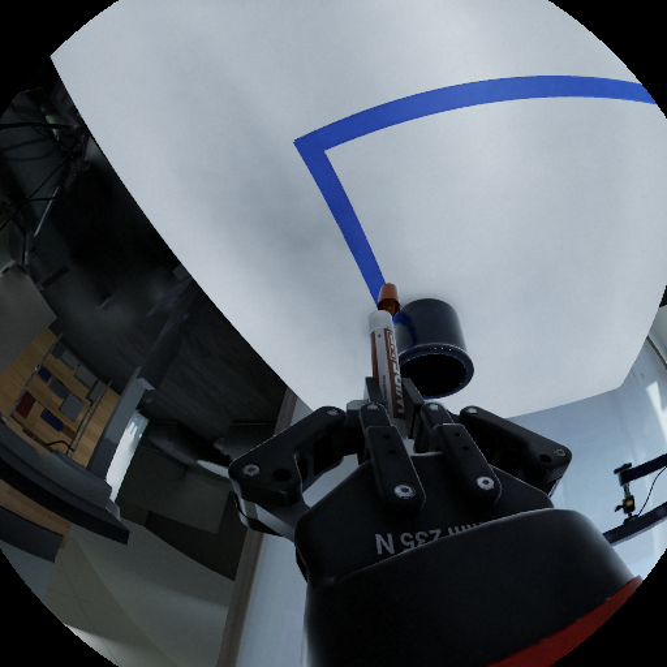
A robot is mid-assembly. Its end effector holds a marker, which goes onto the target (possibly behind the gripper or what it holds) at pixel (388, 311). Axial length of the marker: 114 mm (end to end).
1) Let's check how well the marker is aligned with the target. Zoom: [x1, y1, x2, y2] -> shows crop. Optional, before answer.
[330, 260, 470, 400]
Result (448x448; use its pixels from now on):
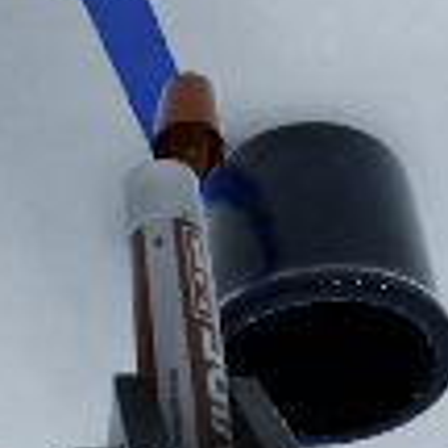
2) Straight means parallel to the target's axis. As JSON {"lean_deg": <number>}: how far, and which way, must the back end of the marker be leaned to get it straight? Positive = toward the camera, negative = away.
{"lean_deg": 5}
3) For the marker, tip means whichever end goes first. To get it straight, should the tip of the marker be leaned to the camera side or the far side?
Lean it 5° to the far side.
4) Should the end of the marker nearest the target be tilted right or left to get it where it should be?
right
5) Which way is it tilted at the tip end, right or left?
left
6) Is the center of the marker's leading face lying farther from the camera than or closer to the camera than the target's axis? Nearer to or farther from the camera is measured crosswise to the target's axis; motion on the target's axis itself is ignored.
Closer
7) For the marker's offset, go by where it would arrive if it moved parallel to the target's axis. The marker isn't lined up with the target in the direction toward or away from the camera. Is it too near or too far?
Too near
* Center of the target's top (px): [188, 164]
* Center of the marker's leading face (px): [159, 186]
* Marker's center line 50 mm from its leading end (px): [181, 375]
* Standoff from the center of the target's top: 13 mm
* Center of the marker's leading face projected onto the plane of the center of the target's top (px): [161, 148]
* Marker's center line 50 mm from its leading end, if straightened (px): [148, 364]
